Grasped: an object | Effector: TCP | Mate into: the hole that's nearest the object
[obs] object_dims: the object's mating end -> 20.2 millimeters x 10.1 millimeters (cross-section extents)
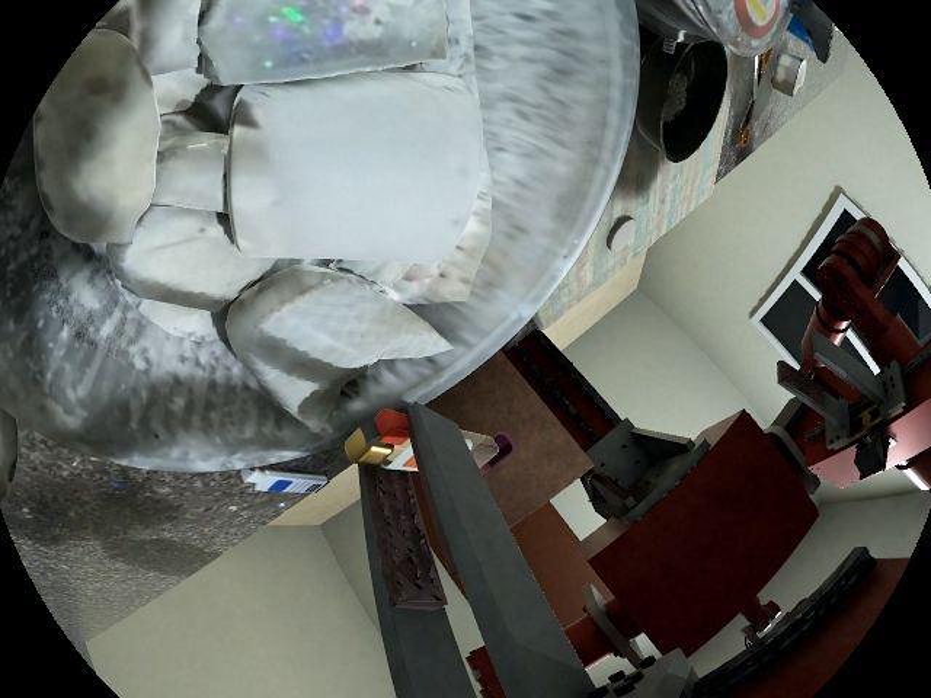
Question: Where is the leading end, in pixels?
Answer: (482, 455)
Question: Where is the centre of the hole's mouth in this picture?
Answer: (492, 452)
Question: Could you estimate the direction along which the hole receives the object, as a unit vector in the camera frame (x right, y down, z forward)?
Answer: [0.32, 0.36, 0.88]
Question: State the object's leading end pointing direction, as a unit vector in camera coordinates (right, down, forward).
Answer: [0.54, 0.32, 0.78]
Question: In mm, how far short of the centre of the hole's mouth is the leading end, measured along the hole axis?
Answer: Unclear when looking along the axis: probably 3 to 22 mm. A look from the side would help.
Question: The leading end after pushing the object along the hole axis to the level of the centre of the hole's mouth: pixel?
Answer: (491, 457)
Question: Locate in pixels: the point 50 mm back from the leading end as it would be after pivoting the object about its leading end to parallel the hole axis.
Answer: (441, 445)
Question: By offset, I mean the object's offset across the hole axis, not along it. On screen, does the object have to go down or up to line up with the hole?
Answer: Up
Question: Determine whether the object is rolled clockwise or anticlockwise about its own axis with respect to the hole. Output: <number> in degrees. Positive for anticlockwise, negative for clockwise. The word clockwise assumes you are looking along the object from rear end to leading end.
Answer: 0
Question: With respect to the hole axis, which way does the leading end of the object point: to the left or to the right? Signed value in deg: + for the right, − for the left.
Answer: 14
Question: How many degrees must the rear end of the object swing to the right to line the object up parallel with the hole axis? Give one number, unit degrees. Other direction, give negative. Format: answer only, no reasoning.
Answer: 14
